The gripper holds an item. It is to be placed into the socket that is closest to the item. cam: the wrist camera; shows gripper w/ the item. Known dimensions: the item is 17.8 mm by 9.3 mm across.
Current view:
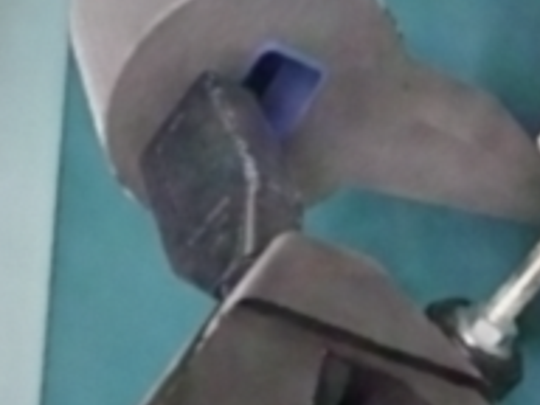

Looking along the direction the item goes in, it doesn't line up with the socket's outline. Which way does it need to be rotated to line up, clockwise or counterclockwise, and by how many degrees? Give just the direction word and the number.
counterclockwise 7
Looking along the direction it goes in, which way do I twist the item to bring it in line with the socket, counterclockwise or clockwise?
Twist it 7° counterclockwise.
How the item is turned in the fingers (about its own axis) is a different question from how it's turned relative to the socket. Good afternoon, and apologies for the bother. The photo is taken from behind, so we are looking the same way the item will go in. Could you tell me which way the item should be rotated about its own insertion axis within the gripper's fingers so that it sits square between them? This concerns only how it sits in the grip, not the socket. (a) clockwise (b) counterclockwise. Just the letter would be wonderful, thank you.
b
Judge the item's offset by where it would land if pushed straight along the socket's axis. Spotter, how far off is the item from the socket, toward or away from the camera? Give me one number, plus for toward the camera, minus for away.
+4.4 mm
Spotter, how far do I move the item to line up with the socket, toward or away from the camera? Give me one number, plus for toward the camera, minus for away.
-4.4 mm
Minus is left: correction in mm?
9.0 mm
